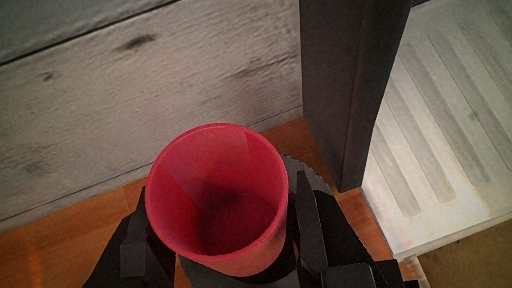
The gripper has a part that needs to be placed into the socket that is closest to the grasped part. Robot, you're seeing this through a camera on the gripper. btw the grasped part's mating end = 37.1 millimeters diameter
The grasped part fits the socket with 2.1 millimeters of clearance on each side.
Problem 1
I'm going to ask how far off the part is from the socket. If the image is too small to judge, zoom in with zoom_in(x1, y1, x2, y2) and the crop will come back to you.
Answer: zoom_in(90, 38, 340, 288)
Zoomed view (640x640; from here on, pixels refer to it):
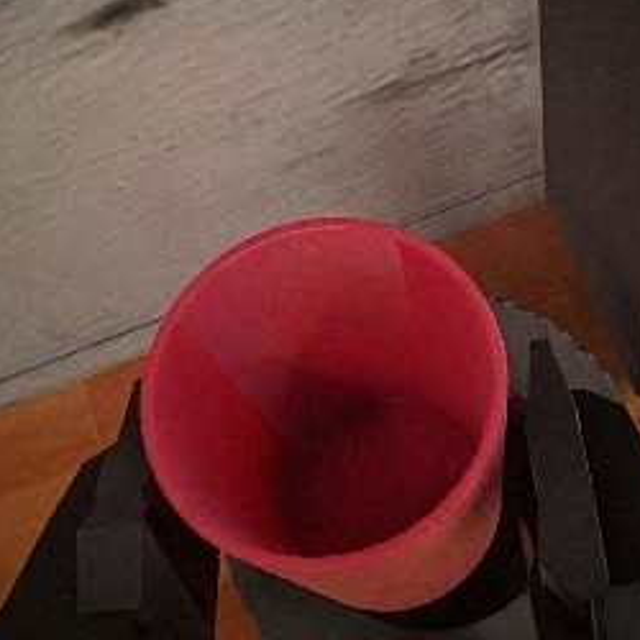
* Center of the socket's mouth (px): (431, 491)
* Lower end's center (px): (389, 497)
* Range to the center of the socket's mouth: 19.2 cm

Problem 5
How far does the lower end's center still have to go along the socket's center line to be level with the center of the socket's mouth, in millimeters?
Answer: Unclear from nearly end-on: about 0 to 18 mm. A look from the side would help.
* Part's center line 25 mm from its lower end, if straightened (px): (364, 463)
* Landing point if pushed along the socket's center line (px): (393, 502)

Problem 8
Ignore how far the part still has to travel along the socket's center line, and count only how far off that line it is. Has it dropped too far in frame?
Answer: Yes

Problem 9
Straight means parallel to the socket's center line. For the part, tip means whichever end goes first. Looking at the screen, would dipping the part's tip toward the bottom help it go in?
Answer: No

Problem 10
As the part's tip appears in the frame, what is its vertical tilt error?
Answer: Tip tilted down

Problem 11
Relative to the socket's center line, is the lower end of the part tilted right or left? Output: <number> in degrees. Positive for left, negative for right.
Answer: -1

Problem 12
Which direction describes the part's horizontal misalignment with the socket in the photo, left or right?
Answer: Left

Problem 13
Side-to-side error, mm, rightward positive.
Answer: -5.8 mm
